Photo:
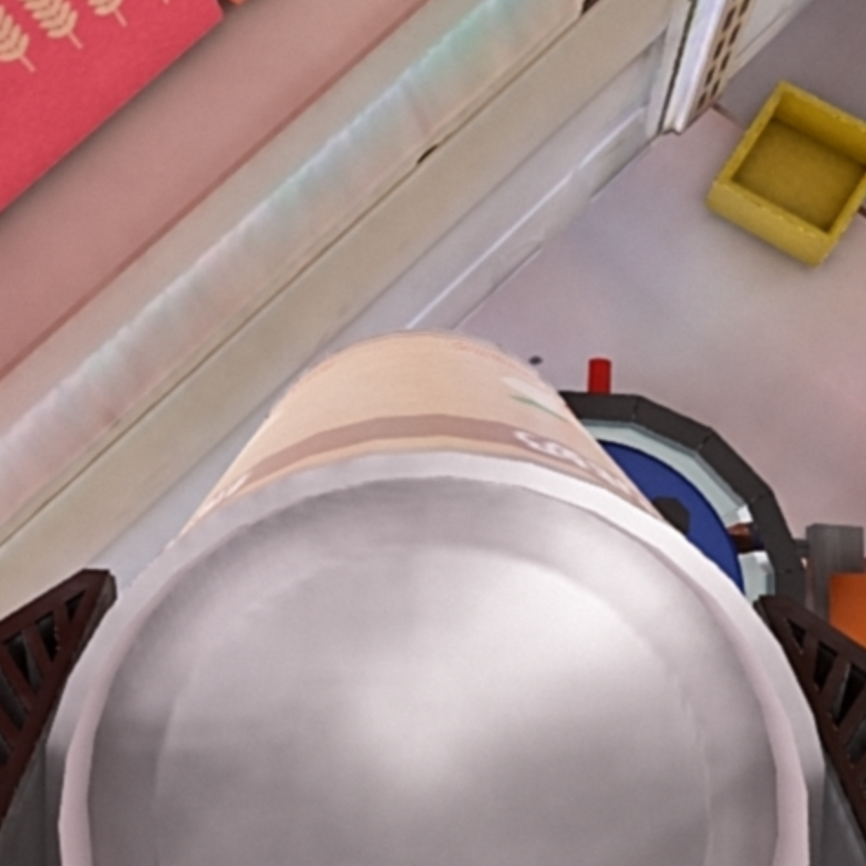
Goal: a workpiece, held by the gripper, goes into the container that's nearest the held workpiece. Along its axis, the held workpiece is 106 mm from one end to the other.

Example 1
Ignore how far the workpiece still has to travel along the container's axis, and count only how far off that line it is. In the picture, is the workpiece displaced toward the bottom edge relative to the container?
No

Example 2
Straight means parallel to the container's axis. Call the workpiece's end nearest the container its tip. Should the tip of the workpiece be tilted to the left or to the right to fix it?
The tip should be tilted to the right.

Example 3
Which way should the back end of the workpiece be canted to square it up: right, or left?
It should be canted left.

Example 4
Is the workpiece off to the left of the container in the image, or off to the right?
It's off to the left.

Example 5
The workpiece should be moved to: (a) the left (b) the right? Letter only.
b

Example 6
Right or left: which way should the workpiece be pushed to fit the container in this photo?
It should be pushed to the right.

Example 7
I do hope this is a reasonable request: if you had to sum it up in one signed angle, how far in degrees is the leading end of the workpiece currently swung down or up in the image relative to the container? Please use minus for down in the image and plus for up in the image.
+20°

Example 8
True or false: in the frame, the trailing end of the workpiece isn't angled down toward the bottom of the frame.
False

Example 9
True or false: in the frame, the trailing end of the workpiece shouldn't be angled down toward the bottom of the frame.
True
